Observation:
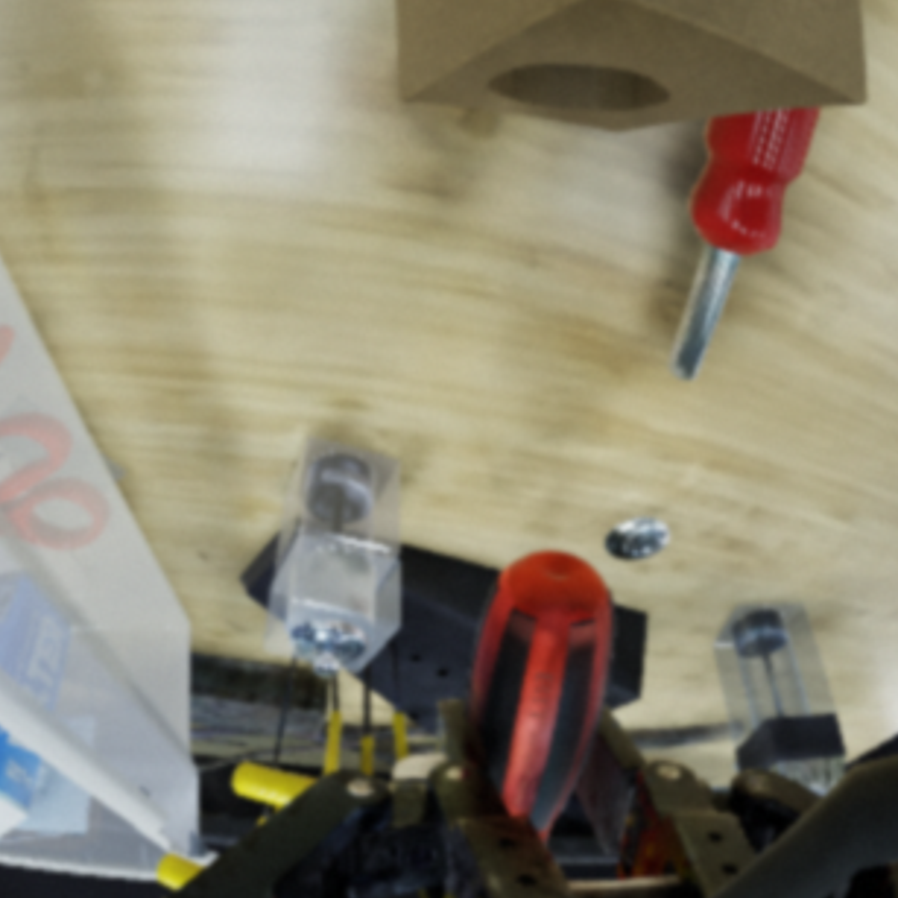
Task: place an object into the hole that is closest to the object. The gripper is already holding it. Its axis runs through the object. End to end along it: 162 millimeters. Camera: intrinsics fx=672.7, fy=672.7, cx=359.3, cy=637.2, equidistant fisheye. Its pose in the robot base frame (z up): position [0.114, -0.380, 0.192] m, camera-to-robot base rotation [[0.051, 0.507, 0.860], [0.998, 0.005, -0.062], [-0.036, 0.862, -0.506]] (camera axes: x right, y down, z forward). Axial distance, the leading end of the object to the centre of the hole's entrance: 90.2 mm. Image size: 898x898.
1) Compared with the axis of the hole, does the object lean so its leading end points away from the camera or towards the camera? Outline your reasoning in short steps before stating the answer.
Leading end at [557, 567]
50 mm back along its center line: [526, 742]
If it were straight, that would be at [530, 762]
The difference has a component of 18.4 px away from the camera
At about 2.71 px/mm, that's 18.4 / 2.71 = 6.8 mm
Its tail end leans asin(6.8 / 50) = 8° that way, so its leading end points towards the camera
Answer: towards
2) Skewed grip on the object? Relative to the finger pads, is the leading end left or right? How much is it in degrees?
2° left
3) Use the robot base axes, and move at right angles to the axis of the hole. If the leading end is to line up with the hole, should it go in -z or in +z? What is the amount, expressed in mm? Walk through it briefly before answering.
Move right ≈ -0.1 mm, along [-0.12, 0.97, 0.22]
Move away from the camera ≈ 5.0 mm, along [0.46, 0.25, -0.85]
z: -0.1 × 0.22 + 5.0 × -0.85 = -4.3 mm
Answer: 4.3 mm -z
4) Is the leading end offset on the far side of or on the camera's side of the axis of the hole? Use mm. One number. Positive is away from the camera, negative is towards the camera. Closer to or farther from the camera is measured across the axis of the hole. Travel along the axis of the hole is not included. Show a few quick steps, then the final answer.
Leading end at [557, 567], hole at [578, 89]
Gap along the axis ≈ 90.2 mm
Pushed straight in, it lands at [579, 81]
Its miss has a component of 7.5 px towards the camera
Scale that way ≈ 1.49 px/mm
Offset = 7.5 / 1.49 = 5.0 mm
Answer: -5.0
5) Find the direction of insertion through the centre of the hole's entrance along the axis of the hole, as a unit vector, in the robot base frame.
[-0.88, 0.00, -0.47]
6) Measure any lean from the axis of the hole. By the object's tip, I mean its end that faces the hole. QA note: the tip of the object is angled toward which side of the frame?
Right
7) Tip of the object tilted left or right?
Right
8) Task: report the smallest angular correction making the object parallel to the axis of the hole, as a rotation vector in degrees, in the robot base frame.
[0, -8, 0]
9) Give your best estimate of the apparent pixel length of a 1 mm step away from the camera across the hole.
1.4
